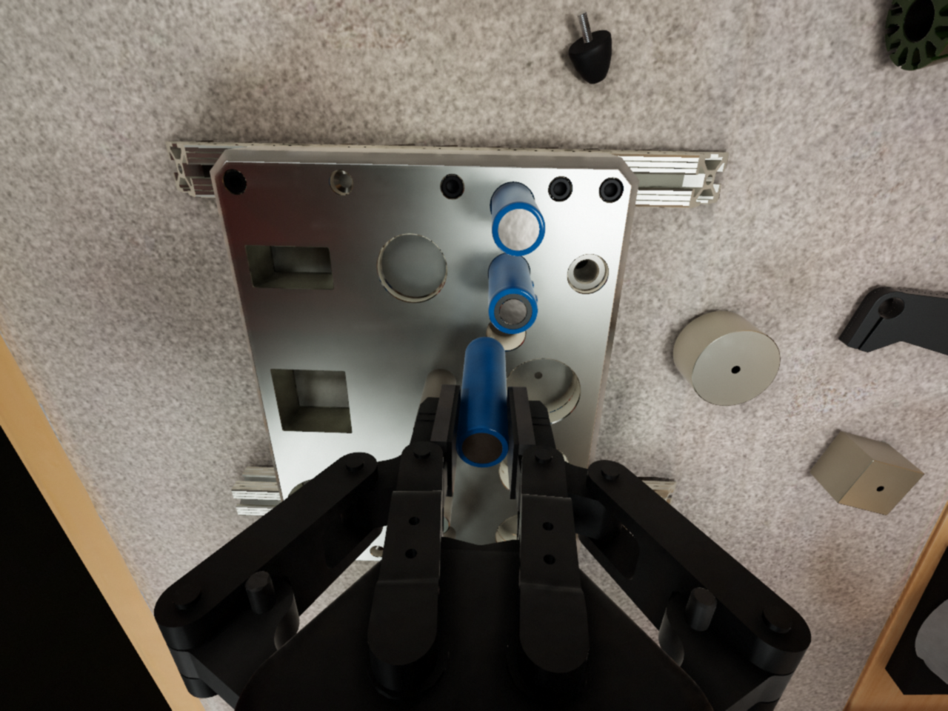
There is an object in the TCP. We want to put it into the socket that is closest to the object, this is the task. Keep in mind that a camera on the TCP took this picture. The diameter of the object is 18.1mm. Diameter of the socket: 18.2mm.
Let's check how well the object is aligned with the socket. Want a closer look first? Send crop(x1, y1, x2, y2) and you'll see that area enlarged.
crop(400, 250, 600, 450)
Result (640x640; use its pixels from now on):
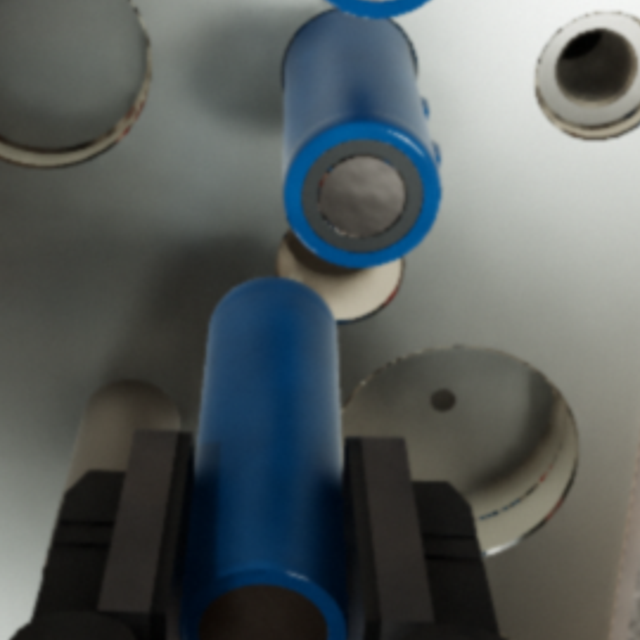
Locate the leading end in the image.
[272, 330]
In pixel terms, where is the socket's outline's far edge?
[341, 321]
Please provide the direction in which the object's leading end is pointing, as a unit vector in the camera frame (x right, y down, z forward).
[0.04, -0.51, 0.86]
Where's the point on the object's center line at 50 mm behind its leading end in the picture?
[265, 553]
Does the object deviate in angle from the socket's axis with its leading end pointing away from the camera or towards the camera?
towards
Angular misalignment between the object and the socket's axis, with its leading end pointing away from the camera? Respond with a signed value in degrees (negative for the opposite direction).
-4
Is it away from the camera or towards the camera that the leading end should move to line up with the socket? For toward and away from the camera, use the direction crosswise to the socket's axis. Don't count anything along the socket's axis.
towards
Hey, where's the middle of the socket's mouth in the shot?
[339, 265]
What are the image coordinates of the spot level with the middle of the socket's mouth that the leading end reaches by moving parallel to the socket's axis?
[273, 283]
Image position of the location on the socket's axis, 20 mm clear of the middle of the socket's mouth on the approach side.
[344, 323]
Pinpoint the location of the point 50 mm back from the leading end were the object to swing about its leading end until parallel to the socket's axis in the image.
[270, 525]
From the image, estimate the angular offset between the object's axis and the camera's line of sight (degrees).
31°
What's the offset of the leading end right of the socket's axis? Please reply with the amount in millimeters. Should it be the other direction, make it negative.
-10
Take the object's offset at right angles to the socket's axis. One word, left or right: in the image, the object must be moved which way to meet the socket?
right
